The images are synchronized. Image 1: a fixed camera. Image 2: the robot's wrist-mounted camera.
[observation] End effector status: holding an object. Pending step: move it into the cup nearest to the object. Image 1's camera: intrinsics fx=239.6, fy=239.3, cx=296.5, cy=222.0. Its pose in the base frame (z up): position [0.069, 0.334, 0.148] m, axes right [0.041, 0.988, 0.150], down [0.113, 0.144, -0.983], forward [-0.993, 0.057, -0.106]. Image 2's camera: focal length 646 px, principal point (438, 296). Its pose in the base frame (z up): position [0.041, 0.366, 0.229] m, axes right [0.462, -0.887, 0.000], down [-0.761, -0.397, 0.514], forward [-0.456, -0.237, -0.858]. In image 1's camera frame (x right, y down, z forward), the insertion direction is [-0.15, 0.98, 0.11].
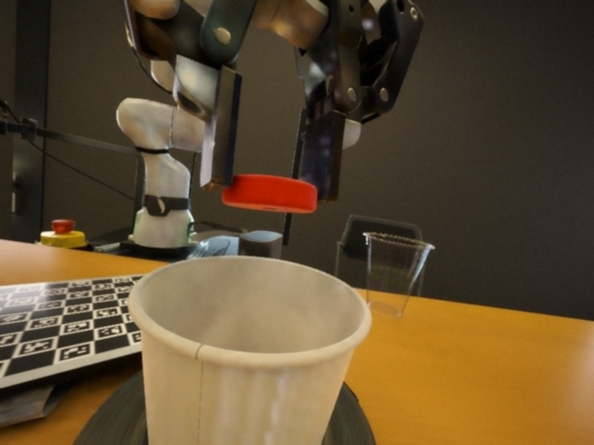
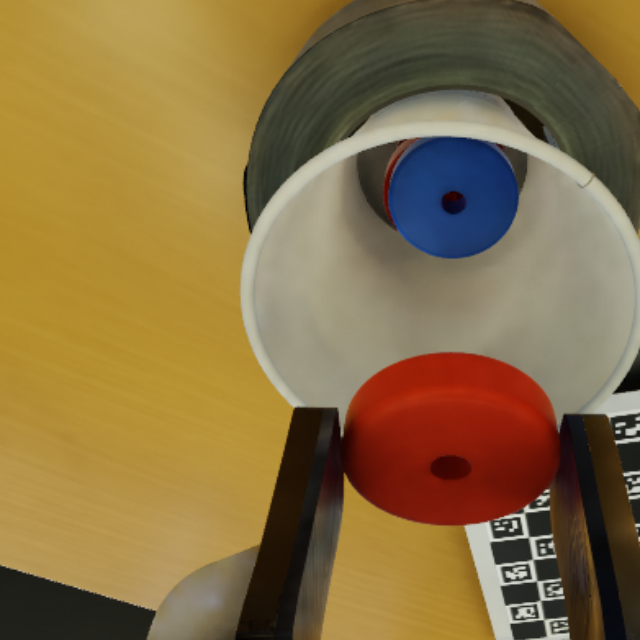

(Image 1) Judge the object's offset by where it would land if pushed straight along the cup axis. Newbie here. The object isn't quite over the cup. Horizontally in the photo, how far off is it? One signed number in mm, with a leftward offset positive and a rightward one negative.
+0.6 mm
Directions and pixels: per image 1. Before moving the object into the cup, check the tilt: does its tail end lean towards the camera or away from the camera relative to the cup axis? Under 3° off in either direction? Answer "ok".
Away
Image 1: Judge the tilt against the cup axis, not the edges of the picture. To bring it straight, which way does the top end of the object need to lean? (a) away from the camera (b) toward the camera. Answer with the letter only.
b
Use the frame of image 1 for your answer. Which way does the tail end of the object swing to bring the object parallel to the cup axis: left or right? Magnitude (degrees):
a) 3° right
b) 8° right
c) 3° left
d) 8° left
a
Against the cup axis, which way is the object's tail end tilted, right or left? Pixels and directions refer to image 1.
Left
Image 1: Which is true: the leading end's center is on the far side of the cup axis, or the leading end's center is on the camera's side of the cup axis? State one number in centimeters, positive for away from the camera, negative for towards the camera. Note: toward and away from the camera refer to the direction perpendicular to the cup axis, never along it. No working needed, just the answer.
0.03
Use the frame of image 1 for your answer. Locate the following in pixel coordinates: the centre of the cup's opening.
(260, 286)
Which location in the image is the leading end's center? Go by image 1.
(269, 208)
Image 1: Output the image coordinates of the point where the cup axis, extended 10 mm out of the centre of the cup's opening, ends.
(263, 263)
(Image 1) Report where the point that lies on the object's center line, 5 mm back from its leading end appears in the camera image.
(270, 196)
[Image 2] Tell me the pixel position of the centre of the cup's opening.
(446, 320)
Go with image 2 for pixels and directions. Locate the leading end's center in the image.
(450, 422)
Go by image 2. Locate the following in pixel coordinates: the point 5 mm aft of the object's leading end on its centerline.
(450, 445)
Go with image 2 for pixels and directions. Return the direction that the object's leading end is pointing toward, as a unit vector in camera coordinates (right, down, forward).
[0.01, -0.63, 0.78]
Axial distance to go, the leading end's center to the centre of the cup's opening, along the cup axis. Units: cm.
3.27 cm
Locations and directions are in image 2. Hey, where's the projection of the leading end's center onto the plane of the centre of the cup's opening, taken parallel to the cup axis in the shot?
(448, 322)
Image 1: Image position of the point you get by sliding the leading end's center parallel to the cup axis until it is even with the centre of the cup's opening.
(258, 286)
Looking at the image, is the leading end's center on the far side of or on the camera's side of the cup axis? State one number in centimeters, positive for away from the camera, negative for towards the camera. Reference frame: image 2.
0.05
